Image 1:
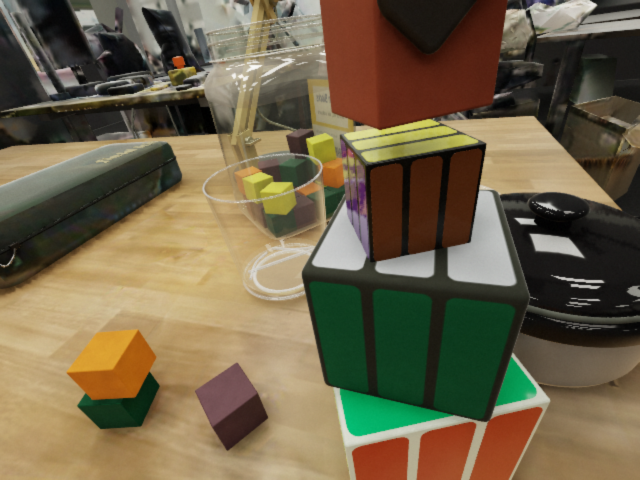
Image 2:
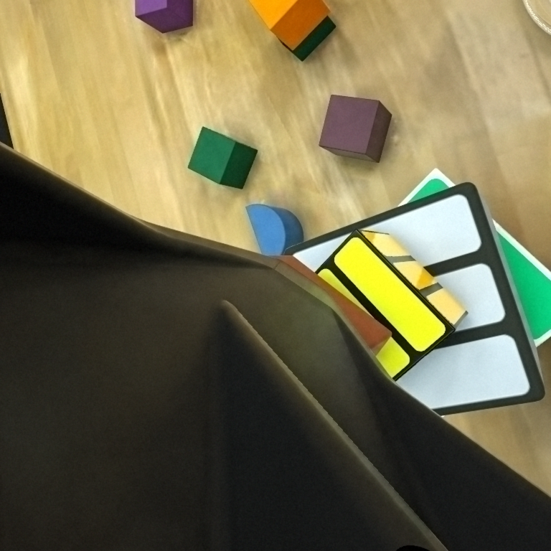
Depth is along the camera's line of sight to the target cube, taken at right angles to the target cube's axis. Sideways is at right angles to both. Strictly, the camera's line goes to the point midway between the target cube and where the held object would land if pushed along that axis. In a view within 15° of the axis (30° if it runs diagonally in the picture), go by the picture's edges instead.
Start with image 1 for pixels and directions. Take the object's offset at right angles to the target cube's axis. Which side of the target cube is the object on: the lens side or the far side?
the lens side
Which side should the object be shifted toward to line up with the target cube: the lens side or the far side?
the far side
